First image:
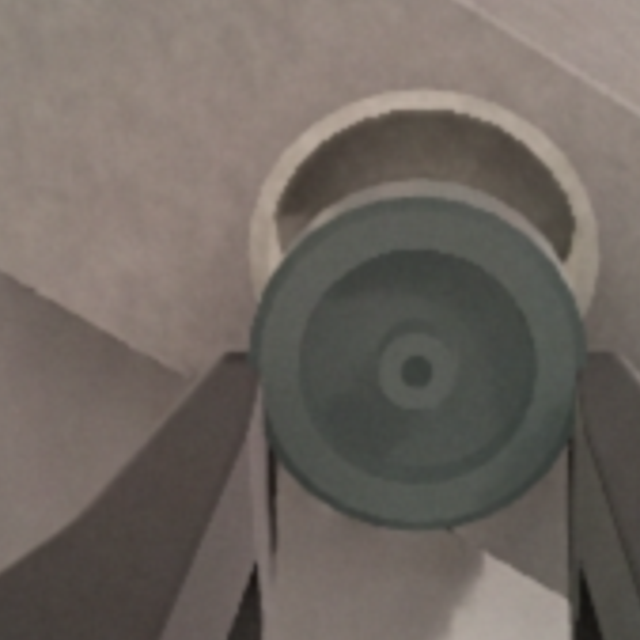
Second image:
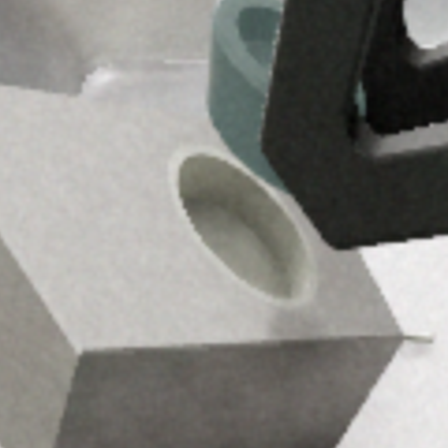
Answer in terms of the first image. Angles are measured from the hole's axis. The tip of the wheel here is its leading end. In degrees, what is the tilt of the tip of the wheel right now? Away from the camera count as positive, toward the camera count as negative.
+15°
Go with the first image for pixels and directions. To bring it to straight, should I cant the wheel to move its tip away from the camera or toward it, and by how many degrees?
Tip toward the camera, 15°
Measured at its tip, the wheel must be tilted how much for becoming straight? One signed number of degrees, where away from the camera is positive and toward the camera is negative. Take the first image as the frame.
-15°
